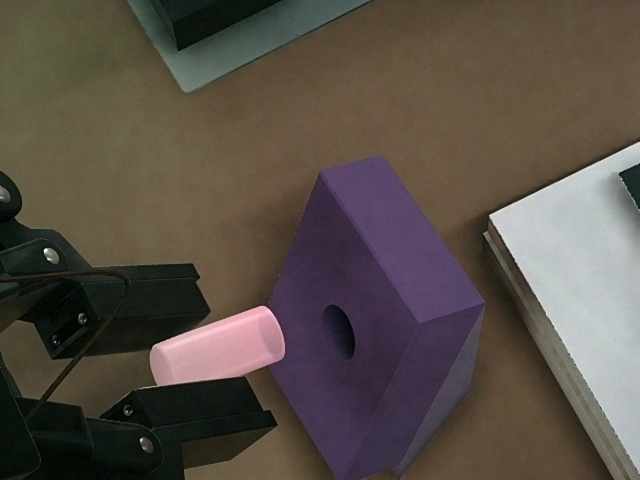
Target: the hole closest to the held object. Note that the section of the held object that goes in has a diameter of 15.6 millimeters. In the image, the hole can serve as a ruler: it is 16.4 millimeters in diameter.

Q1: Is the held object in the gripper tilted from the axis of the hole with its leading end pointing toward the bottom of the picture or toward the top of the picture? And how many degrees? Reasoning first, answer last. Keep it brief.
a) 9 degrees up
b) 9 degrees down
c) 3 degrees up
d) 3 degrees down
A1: Leading end at (270, 333)
30 mm back along its center line: (170, 370)
If it were straight, that would be at (172, 362)
The difference has a component of 6.8 px toward the bottom of the picture
At about 3.85 px/mm, that's 6.8 / 3.85 = 1.8 mm
Its back end leans asin(1.8 / 30) = 3° that way, so its leading end points toward the top of the picture
Answer: c

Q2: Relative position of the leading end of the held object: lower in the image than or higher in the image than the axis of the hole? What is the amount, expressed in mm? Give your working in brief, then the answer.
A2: Leading end at (270, 333), hole at (338, 333)
Gap along the axis ≈ 24.7 mm
Pushed straight in, it lands at (346, 310)
Its miss has a component of 19.6 px toward the top of the picture
Scale that way ≈ 3.63 px/mm
Offset = 19.6 / 3.63 = 5.4 mm
Answer: Higher, 5.4 mm

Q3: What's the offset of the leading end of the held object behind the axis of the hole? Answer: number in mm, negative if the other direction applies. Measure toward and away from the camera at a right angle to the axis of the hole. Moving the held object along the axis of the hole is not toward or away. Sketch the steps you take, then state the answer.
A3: Leading end at (270, 333), hole at (338, 333)
Gap along the axis ≈ 24.7 mm
Pushed straight in, it lands at (346, 310)
Its miss has a component of 14.8 px toward the viewer
Scale that way ≈ 1.8 px/mm
Offset = 14.8 / 1.8 = 8.2 mm
Answer: -8.2

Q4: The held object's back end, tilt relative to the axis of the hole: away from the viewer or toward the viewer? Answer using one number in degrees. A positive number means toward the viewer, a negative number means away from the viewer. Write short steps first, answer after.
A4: Leading end at (270, 333)
30 mm back along its center line: (170, 370)
If it were straight, that would be at (172, 362)
The difference has a component of 3.7 px away from the viewer
At about 1.59 px/mm, that's 3.7 / 1.59 = 2.3 mm
Its back end leans asin(2.3 / 30) = 4° that way, so its leading end points toward the viewer
Answer: -4
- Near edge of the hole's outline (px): (352, 328)
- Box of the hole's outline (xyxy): [322, 304, 355, 361]
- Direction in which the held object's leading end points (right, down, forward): [0.85, -0.30, 0.43]
